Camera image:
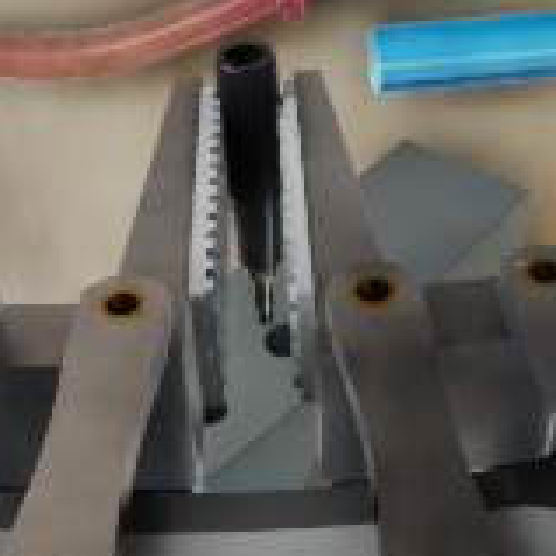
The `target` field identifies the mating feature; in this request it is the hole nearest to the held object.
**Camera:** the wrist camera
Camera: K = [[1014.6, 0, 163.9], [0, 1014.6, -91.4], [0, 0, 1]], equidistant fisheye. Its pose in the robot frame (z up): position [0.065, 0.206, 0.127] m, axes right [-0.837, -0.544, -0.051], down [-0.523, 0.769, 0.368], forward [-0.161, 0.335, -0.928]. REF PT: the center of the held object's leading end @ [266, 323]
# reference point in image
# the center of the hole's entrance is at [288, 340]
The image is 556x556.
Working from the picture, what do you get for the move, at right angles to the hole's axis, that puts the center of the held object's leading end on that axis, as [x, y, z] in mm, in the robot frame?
[-3.1, -2.6, 2.9]
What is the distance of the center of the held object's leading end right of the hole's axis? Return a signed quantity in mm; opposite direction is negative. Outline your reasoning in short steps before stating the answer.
Leading end at [266, 323], hole at [288, 340]
Gap along the axis ≈ 2.2 mm
Pushed straight in, it lands at [266, 331]
Its miss has a component of 20.7 px left
Scale that way ≈ 5.15 px/mm
Offset = 20.7 / 5.15 = 4.0 mm
=> -4.0
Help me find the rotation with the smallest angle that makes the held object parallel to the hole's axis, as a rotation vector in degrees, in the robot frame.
[0, 0, 0]
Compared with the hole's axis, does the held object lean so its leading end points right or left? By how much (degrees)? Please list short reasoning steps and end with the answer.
Leading end at [266, 323]
50 mm back along its center line: [249, 114]
If it were straight, that would be at [248, 112]
The difference has a component of 1.5 px right
At about 5.98 px/mm, that's 1.5 / 5.98 = 0.3 mm
Its rear end leans asin(0.3 / 50) = 0° that way
=> 0°
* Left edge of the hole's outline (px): [263, 342]
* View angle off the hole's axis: 44°
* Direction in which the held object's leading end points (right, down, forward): [0.11, 0.92, 0.37]
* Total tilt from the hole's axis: 1°
